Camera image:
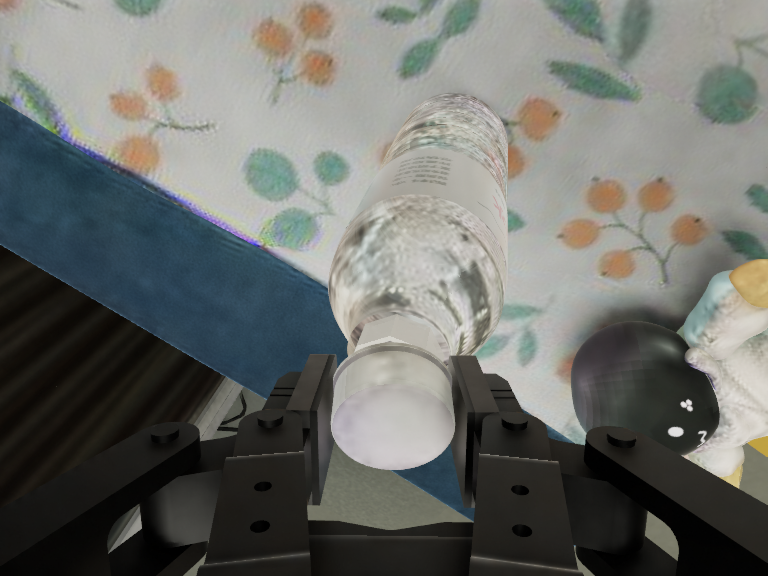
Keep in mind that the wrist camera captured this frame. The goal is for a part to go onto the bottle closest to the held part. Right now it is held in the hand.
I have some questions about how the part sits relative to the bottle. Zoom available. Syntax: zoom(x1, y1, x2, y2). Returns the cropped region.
zoom(300, 240, 510, 450)
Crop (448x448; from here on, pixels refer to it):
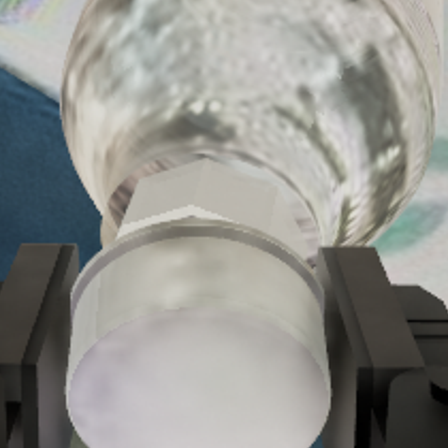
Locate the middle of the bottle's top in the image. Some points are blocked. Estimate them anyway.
(197, 289)
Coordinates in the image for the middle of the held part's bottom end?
(197, 319)
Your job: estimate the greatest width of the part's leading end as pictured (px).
260
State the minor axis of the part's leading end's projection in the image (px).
193
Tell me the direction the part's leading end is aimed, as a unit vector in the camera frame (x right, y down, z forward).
[0.02, -0.55, 0.84]
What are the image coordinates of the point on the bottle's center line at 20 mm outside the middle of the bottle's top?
(168, 399)
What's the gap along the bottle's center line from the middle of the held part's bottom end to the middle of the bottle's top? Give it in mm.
7.7 mm
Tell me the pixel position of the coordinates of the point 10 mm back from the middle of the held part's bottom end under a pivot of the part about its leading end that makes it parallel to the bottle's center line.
(183, 375)
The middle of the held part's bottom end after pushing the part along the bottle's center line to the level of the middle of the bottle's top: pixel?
(207, 279)
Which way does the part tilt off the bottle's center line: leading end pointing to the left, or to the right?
Left
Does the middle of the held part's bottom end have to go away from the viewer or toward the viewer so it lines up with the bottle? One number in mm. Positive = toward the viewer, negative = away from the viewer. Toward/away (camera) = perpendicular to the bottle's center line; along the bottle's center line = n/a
-2.0
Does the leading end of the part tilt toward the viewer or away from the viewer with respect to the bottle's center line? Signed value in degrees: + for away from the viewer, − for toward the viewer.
-1
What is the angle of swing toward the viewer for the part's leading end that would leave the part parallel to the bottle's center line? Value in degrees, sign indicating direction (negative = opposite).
-1
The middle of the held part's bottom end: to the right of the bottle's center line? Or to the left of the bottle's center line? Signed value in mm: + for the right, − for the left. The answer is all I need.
1.0
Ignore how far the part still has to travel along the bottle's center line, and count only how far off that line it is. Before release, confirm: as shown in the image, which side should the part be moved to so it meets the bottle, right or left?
Left
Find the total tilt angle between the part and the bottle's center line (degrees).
10
